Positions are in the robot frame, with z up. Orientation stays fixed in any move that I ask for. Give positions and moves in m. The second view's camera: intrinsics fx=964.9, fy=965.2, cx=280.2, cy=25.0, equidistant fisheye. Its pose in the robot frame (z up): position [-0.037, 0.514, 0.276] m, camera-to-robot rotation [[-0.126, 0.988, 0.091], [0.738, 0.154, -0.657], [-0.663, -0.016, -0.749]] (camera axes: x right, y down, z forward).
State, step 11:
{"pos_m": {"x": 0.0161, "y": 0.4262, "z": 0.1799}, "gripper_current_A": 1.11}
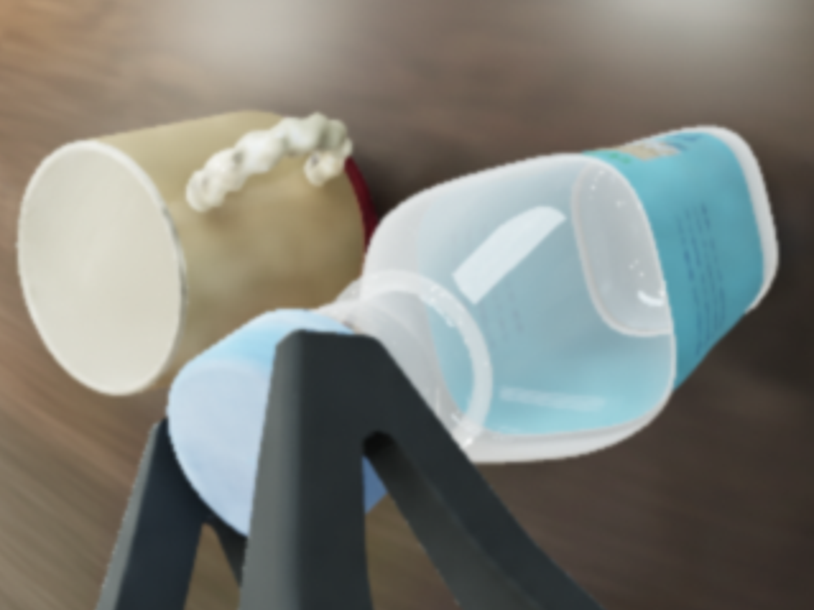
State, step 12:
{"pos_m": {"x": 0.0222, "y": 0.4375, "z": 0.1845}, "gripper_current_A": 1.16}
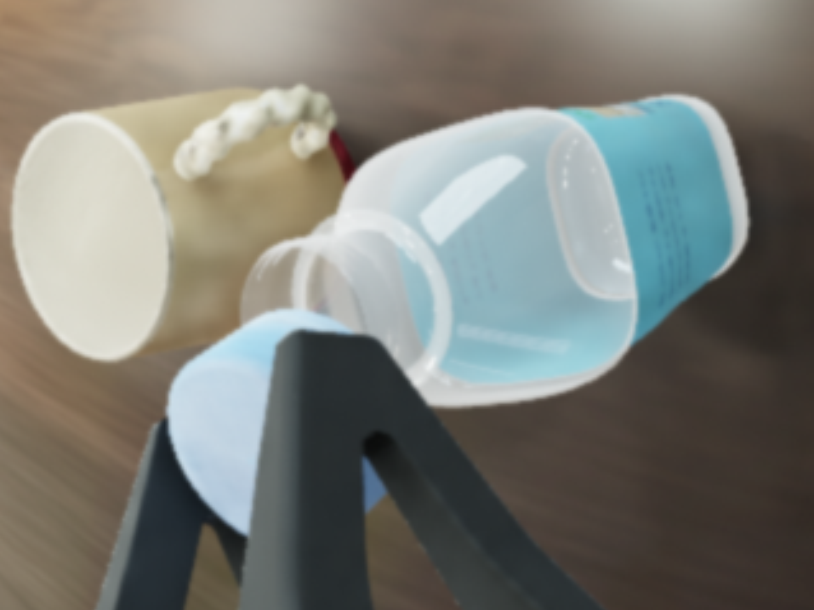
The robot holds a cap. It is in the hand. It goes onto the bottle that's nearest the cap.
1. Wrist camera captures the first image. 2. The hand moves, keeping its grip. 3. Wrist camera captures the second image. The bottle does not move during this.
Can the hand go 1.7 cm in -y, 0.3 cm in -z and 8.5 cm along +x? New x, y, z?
{"x": 0.1072, "y": 0.4205, "z": 0.1815}

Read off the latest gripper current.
1.16 A

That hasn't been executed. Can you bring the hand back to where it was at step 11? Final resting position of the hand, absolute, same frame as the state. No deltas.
{"x": 0.0161, "y": 0.4262, "z": 0.1799}
